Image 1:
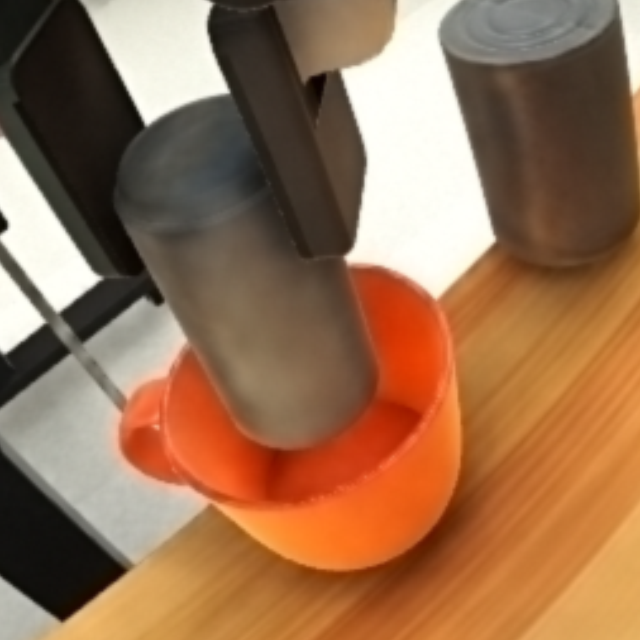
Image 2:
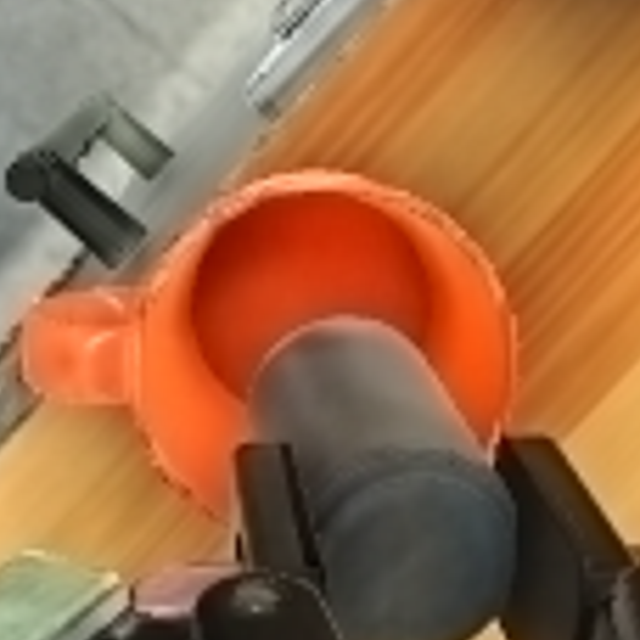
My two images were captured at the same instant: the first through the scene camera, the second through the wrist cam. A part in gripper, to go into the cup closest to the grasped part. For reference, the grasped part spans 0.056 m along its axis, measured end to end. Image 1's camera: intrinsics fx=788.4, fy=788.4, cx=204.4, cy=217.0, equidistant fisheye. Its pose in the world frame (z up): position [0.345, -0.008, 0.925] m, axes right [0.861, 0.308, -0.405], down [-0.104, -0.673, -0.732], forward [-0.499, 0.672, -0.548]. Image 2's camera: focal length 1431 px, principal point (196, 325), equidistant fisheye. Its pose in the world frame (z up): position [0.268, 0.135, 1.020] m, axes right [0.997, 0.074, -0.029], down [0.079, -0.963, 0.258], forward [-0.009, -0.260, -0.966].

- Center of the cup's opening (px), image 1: (298, 371)
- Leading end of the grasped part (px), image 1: (303, 384)
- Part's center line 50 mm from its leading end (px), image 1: (209, 171)
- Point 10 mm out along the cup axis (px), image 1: (279, 337)
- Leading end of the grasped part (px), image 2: (341, 407)
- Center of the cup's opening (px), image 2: (324, 373)
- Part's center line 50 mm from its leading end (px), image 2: (404, 553)
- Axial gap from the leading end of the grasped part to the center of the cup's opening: 2.0 mm
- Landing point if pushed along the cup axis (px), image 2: (340, 403)
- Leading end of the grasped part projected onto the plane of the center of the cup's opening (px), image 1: (306, 390)
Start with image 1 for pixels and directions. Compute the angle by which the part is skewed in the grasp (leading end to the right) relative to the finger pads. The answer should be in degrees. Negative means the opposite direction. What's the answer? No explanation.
-1
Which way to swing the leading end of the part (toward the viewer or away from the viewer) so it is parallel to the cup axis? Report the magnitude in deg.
Toward, 4 deg
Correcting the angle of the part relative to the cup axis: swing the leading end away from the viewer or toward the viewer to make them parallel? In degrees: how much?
Toward, 4 deg
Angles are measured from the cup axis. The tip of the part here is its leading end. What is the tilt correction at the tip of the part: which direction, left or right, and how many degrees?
Right, 3°
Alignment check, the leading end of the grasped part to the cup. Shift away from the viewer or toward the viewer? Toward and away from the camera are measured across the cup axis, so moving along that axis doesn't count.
Away
